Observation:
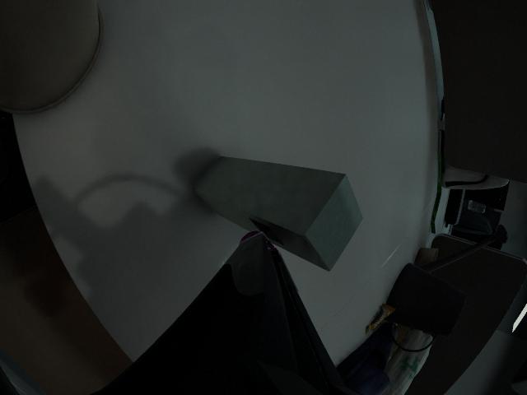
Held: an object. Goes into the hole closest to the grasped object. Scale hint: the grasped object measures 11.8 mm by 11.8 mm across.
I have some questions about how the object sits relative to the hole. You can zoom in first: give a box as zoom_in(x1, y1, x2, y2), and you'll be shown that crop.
zoom_in(230, 180, 330, 280)
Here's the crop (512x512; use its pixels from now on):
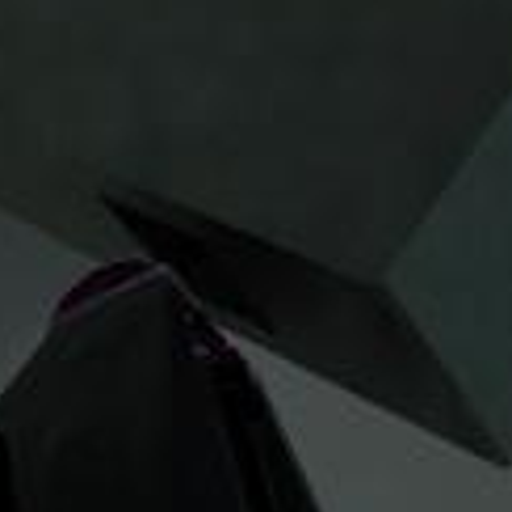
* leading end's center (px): (200, 311)
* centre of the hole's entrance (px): (187, 264)
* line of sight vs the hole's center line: 78°
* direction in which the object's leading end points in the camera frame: [0.74, -0.67, 0.10]
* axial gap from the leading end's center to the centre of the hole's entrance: 2.4 mm
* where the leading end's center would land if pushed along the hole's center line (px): (218, 288)

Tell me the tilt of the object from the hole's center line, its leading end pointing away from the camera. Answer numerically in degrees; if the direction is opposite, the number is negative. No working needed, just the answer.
-11

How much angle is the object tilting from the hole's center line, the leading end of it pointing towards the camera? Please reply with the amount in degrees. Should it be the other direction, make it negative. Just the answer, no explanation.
+11

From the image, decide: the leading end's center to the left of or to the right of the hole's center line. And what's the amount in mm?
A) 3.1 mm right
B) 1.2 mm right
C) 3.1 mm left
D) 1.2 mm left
A

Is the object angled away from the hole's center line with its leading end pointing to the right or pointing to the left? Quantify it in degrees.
9° right

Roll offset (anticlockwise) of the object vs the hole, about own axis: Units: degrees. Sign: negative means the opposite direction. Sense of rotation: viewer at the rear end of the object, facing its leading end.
-8

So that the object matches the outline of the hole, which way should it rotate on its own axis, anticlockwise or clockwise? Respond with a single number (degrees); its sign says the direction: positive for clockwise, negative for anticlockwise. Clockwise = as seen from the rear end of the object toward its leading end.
-8
